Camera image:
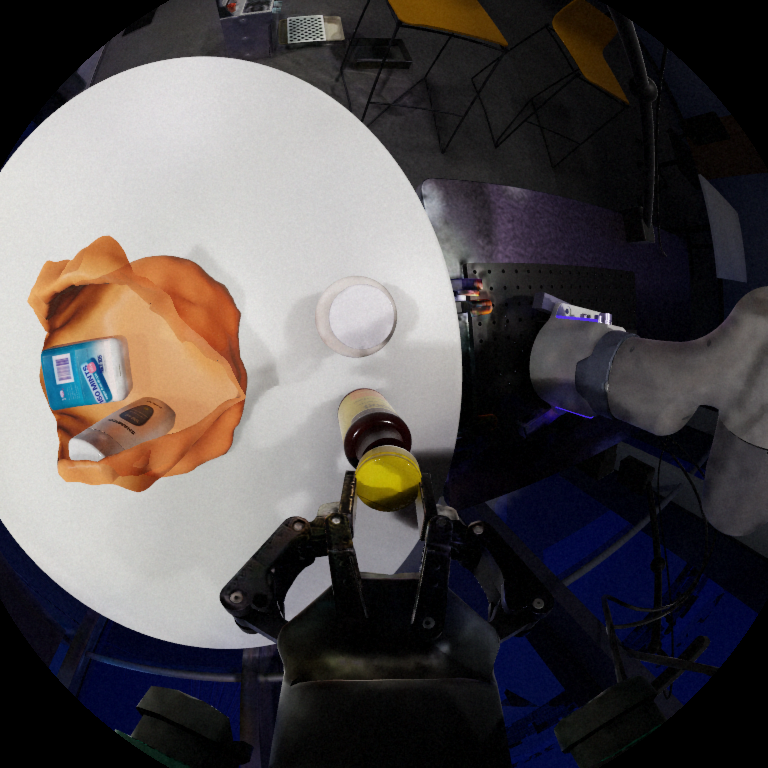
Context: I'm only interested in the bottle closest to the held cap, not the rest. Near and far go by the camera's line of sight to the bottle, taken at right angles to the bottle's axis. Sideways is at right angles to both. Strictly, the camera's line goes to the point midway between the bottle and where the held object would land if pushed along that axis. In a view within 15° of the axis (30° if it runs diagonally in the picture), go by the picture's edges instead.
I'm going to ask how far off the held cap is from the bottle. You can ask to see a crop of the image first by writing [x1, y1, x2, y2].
[320, 410, 440, 530]
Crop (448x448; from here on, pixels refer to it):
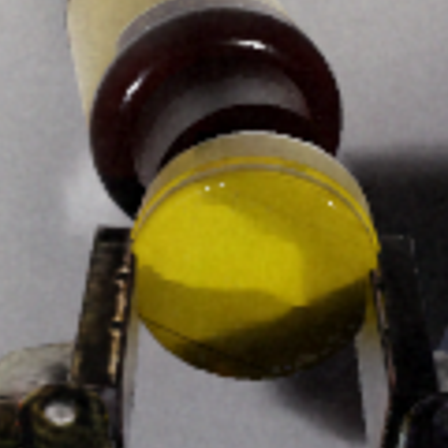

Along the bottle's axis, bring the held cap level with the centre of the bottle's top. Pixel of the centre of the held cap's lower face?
[245, 217]

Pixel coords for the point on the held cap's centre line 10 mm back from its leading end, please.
[253, 269]

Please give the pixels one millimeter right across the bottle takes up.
5.8

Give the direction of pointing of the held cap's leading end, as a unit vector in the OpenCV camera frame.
[0.03, -0.23, 0.97]

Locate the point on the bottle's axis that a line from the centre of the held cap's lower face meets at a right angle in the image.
[256, 209]

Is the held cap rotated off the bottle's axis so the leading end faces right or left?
right

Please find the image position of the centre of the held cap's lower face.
[254, 238]

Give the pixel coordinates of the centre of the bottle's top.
[246, 190]

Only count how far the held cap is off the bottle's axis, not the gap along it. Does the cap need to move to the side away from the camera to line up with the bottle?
No

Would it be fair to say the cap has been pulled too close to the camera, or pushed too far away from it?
pushed
